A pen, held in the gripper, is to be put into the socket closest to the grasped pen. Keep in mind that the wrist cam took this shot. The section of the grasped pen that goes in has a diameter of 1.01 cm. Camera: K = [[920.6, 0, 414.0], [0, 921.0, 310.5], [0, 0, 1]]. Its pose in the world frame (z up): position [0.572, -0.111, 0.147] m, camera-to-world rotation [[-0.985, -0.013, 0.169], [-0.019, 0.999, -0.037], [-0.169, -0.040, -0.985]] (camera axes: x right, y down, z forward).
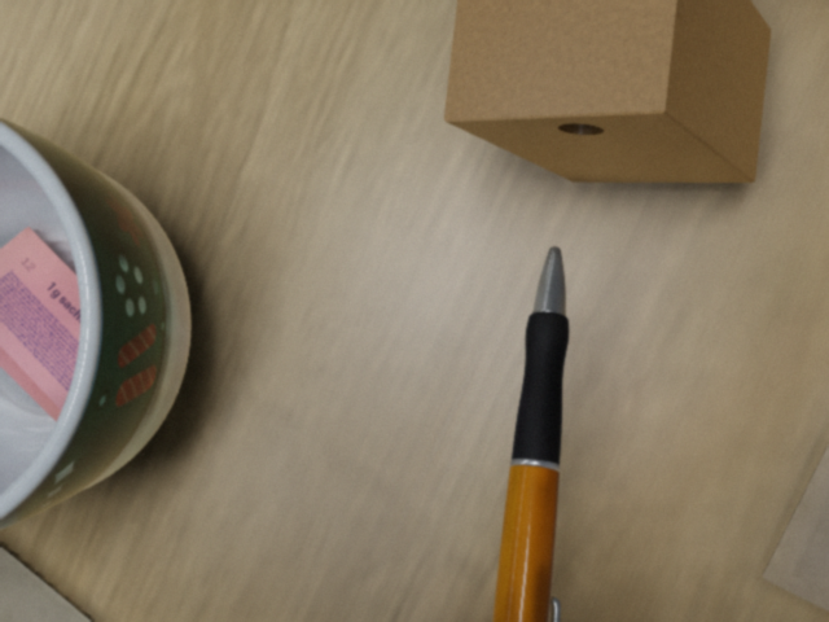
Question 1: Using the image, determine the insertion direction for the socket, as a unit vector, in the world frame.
[-0.09, -1.00, 0.00]
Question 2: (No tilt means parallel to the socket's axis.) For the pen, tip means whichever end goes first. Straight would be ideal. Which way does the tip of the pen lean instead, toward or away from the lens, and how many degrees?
Away from the lens, 15°
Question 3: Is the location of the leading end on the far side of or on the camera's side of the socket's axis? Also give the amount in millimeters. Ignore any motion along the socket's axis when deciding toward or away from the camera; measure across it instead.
0.7 mm to the camera's side
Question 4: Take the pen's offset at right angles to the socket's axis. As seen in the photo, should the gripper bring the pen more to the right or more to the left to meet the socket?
It should bring it more to the right.
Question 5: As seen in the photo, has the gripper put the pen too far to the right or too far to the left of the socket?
It has put it too far to the left.
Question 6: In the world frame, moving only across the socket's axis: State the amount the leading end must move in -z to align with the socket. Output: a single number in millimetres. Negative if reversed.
0.8
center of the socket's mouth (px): (580, 129)
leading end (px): (555, 248)
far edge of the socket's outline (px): (580, 134)
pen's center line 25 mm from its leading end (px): (546, 347)
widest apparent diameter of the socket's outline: 46 px
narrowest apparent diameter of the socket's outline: 11 px
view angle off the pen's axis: 69 degrees
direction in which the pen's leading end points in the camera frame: [0.13, -0.95, 0.29]
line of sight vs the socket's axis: 77 degrees
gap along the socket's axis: 29.3 mm
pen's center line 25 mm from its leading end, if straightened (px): (543, 351)
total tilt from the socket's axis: 15 degrees
